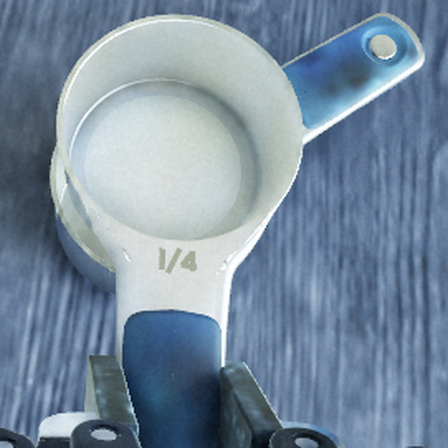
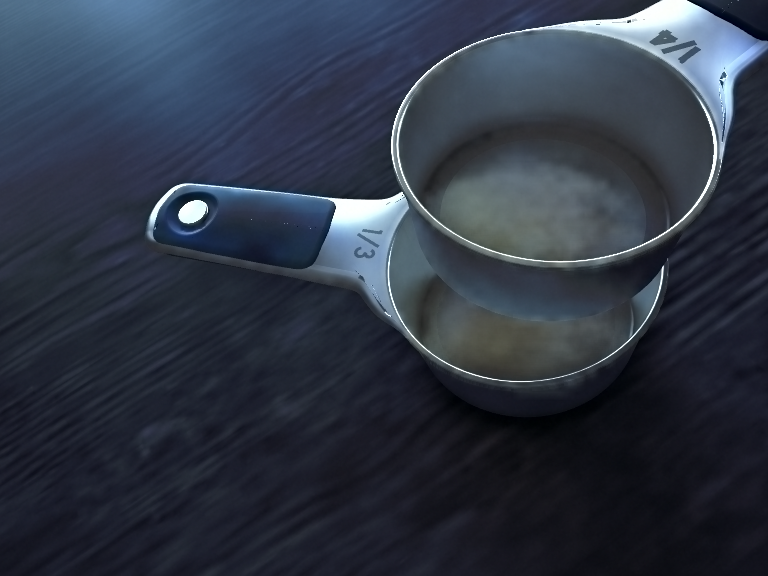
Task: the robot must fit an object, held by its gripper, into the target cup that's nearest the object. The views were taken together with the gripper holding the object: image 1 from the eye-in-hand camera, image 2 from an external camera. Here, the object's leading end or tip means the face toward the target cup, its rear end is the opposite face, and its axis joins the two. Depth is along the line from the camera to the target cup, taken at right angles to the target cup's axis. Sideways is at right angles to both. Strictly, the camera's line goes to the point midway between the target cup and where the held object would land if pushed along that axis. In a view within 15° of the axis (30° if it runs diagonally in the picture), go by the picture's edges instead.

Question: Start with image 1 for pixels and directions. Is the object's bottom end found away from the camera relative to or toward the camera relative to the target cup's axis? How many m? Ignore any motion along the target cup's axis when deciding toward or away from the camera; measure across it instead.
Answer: 0.0051 m toward
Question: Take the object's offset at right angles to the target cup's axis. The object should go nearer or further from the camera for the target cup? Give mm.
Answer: Further, 5.1 mm.
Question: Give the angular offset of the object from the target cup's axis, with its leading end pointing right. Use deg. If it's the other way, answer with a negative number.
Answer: 1
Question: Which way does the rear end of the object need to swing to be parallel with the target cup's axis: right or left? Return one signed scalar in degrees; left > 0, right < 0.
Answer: -1
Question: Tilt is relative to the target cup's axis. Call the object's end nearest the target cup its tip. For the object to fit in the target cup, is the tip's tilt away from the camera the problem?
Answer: Yes
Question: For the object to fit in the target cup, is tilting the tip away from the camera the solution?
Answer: No
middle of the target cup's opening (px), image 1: (160, 180)
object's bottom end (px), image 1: (162, 169)
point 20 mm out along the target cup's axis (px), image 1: (177, 146)
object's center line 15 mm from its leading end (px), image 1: (173, 145)
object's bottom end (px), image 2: (540, 215)
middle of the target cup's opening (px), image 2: (519, 257)
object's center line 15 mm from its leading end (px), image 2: (546, 168)
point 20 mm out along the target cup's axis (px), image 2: (515, 204)
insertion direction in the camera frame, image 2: [0.20, 0.52, 0.83]
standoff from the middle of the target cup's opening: 0.0145 m
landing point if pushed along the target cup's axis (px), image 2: (541, 252)
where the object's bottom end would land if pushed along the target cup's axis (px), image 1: (151, 192)
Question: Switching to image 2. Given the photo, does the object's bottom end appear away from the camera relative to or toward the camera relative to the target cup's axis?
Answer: away
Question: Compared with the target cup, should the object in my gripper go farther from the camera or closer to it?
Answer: It should go closer to the camera.
